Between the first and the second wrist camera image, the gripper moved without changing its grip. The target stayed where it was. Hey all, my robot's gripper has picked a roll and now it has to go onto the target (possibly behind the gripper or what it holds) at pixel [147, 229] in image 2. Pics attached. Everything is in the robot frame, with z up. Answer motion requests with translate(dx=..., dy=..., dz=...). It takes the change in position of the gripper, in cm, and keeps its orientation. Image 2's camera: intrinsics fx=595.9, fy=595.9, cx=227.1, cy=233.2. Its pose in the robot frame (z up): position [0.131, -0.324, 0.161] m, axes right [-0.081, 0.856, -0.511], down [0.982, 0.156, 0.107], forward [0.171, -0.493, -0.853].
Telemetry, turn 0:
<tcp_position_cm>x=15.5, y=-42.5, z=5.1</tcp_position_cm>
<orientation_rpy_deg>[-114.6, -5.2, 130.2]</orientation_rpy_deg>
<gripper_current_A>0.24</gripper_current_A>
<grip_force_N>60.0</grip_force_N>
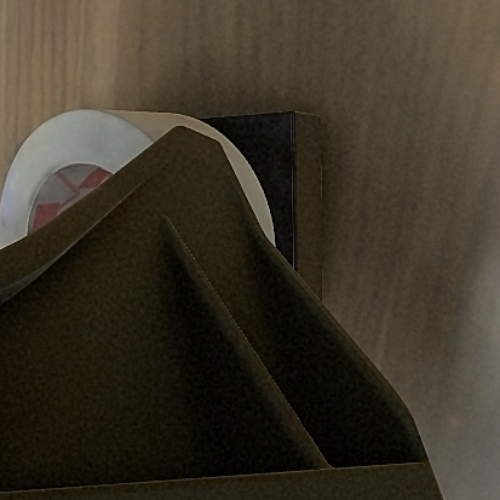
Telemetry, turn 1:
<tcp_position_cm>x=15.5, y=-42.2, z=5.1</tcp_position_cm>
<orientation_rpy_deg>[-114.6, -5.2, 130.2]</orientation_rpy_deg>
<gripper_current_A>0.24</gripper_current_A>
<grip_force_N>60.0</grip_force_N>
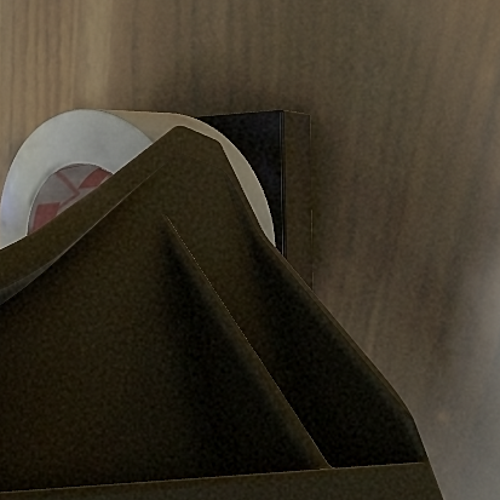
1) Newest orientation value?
[-114.6, -5.2, 130.2]
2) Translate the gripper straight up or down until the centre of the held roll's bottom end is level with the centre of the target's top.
translate(dx=0.0, dy=0.0, dz=-1.6)
